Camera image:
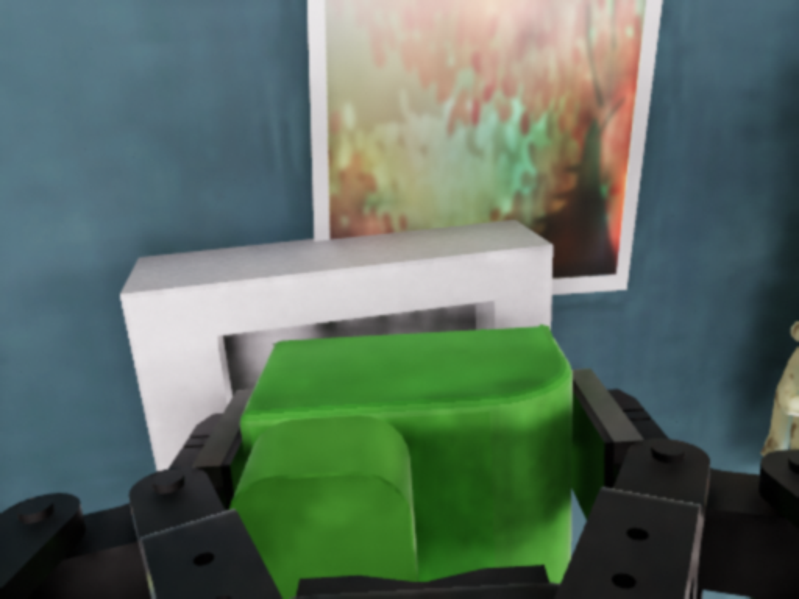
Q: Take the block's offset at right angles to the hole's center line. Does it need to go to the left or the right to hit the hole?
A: left
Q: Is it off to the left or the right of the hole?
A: right
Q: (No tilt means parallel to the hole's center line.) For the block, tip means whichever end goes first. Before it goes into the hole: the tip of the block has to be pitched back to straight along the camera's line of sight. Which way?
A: Toward the lens
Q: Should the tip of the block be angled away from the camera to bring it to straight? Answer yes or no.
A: no
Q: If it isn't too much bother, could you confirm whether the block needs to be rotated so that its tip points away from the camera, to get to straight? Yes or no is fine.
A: No
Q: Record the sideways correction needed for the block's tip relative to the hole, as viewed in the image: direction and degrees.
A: Left, 10°
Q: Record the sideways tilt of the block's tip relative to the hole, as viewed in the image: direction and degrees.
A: Right, 10°
